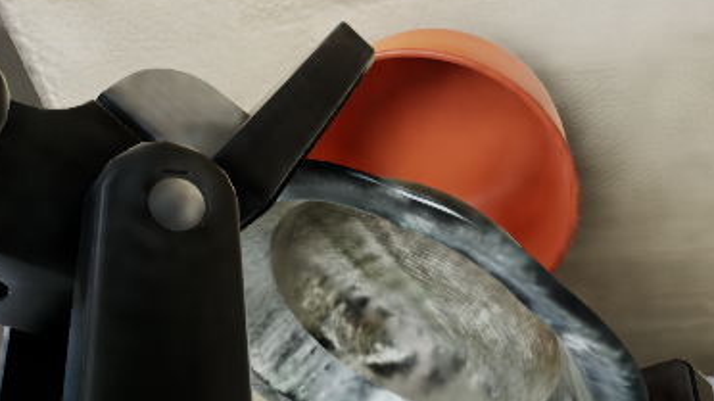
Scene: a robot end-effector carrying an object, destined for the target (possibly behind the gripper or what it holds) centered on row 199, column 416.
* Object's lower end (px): [428, 254]
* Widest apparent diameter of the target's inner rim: 296 px
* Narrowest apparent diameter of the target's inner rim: 251 px
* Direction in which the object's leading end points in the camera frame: [0.41, -0.51, 0.75]
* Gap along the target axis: 13.5 mm
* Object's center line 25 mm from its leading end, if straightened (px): [405, 339]
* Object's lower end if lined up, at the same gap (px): [405, 230]
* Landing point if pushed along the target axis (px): [437, 220]
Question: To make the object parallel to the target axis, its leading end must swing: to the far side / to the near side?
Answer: Far side
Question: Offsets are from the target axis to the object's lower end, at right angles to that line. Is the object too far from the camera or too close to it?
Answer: Too far from the camera, by 3.9 mm.
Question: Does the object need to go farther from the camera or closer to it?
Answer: Closer to the camera, by 3.9 mm.
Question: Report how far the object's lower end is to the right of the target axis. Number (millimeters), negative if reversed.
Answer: 6.4
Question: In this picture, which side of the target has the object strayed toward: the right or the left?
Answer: It has strayed toward the right.
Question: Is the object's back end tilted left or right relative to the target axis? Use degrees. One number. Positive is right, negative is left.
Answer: -8
